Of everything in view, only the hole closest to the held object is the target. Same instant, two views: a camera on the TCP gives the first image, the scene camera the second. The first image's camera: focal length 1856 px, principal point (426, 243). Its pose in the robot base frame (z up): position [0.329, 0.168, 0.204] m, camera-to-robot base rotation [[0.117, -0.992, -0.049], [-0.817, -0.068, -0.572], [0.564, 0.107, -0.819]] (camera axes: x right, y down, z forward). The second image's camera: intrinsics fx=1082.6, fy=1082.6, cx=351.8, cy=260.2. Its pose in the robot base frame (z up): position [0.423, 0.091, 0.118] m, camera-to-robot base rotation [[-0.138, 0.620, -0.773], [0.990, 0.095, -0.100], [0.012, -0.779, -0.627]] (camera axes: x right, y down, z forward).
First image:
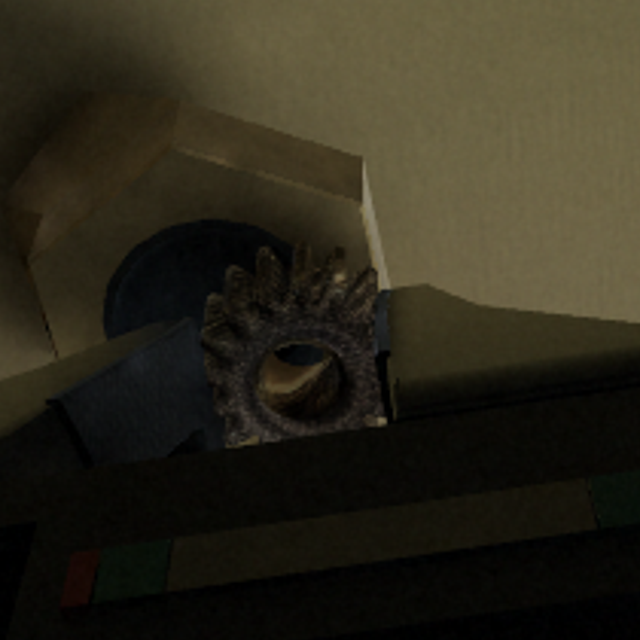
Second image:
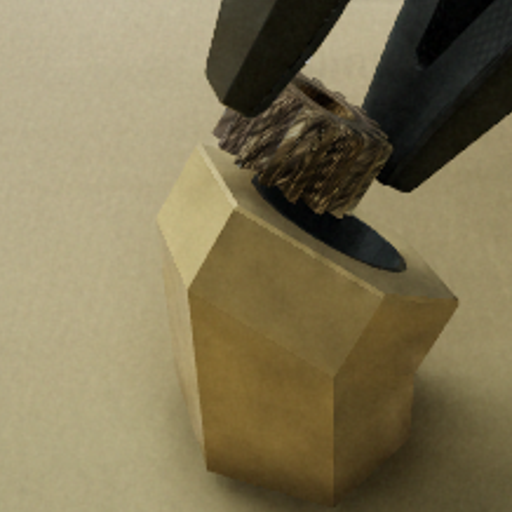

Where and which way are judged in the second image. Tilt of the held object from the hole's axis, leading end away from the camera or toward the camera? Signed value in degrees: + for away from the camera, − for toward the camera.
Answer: 4
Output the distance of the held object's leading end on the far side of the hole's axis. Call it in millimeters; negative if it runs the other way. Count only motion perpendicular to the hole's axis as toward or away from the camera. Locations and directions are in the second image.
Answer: -3.0
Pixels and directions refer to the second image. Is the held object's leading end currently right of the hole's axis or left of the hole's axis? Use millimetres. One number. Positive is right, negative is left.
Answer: -8.7
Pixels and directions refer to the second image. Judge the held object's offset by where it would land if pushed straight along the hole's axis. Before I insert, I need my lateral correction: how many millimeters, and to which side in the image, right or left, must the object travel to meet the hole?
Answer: 8.7 mm, right
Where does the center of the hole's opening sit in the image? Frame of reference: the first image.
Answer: (216, 320)
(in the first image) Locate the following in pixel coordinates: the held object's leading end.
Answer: (302, 333)
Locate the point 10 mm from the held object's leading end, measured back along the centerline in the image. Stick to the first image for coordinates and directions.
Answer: (300, 376)
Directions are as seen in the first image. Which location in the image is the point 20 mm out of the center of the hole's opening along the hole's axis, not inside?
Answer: (204, 421)
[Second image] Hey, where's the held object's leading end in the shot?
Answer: (283, 170)
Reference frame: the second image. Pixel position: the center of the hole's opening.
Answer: (330, 221)
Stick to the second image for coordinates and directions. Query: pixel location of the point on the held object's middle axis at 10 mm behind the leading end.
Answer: (323, 105)
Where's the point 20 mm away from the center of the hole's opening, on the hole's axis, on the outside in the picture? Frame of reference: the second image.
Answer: (407, 92)
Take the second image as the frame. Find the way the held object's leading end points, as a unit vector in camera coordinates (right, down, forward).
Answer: [-0.52, 0.80, 0.31]
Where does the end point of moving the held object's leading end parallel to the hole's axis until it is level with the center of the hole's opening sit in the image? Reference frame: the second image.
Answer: (271, 192)
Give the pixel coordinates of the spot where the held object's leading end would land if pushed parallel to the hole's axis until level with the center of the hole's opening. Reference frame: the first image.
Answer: (303, 317)
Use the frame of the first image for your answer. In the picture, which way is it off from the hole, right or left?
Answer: right
